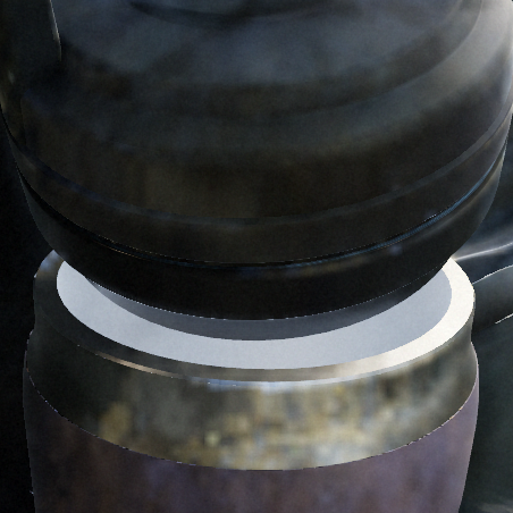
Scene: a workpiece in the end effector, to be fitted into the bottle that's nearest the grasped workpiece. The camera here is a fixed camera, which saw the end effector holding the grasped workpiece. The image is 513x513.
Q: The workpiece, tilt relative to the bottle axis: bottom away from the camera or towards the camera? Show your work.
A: If it were straight, the workpiece would be seen about 72° from end-on
It's seen about 52° from end-on
Its rear end leans 72 - 52 = 20° towards the camera, so its bottom points away from the camera
So: away

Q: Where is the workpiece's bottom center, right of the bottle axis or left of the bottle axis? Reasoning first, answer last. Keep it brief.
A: Bottom at (262,189), bottle at (255,273)
Gap along the axis ≈ 15.5 mm
Pushed straight in, it lands at (259,272)
Its miss has a component of 4.1 px right
Scale that way ≈ 5.53 px/mm
Offset = 4.1 / 5.53 = 0.7 mm
So: right

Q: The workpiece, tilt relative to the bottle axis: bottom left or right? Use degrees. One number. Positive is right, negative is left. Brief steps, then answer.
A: Bottom at (262,189)
30 mm back along its center line: (254,25)
If it were straight, that would be at (270,2)
The difference has a component of 15.0 px left
At about 6.66 px/mm, that's 15.0 / 6.66 = 2.3 mm
Its rear end leans asin(2.3 / 30) = 4° that way, so its bottom points right
So: 4

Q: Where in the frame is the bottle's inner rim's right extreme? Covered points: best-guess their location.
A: (450,280)

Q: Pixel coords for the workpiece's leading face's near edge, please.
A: (264,340)

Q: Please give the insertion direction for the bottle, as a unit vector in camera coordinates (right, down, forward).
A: [-0.04, 0.87, 0.49]
